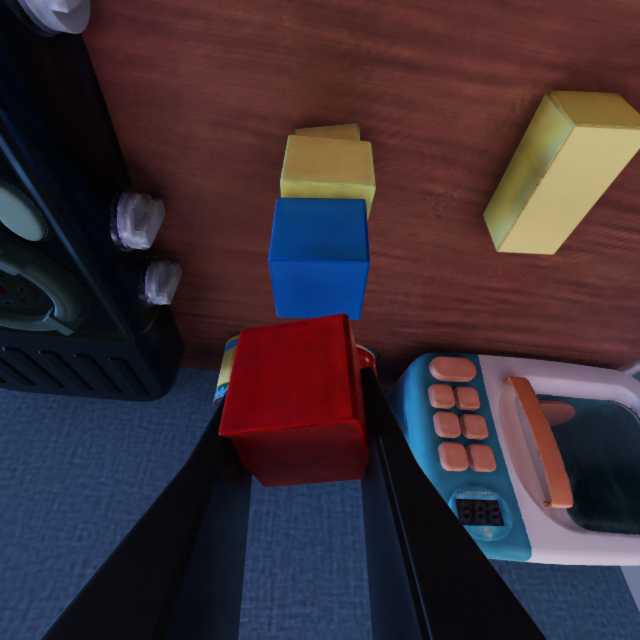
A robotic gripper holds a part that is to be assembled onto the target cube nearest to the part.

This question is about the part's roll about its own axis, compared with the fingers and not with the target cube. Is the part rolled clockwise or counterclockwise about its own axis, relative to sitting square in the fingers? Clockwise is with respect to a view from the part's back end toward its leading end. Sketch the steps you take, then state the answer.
Across its leading end, its midline runs from (257, 363) to (357, 348)
Square in the fingers, that would run from (254, 356) to (357, 356)
So it's rolled about 13° counterclockwise
Final answer: counterclockwise
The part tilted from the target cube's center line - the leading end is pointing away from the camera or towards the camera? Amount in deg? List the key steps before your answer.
Leading end at (305, 356)
20 mm back along its center line: (303, 420)
If it were straight, that would be at (301, 426)
The difference has a component of 4.6 px towards the camera
At about 1.29 px/mm, that's 4.6 / 1.29 = 3.6 mm
Its back end leans asin(3.6 / 20) = 10° that way, so its leading end points away from the camera
Final answer: 10 degrees away
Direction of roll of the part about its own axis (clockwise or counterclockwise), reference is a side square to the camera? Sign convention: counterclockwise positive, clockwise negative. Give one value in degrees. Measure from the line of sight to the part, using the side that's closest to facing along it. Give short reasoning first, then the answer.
Across its leading end, its midline runs from (257, 363) to (357, 348)
Square to the camera, that would run from (254, 354) to (357, 358)
So it's rolled about 16° counterclockwise
Final answer: 16
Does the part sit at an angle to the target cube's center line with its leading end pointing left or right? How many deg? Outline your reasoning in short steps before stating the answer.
Leading end at (305, 356)
20 mm back along its center line: (303, 420)
If it were straight, that would be at (301, 426)
The difference has a component of 2.4 px right
At about 4.06 px/mm, that's 2.4 / 4.06 = 0.6 mm
Its back end leans asin(0.6 / 20) = 2° that way, so its leading end points left
Final answer: 2 degrees left
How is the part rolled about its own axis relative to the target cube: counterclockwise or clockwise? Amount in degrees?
13 degrees counterclockwise
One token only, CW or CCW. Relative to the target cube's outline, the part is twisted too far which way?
CCW
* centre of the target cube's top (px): (318, 293)
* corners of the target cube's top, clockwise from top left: (266, 258), (372, 262), (360, 321), (276, 318)
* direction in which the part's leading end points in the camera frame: [0.00, -0.71, 0.71]
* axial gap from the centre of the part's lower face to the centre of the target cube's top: 20.7 mm
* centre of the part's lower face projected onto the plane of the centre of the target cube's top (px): (309, 299)
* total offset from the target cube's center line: 4.2 mm
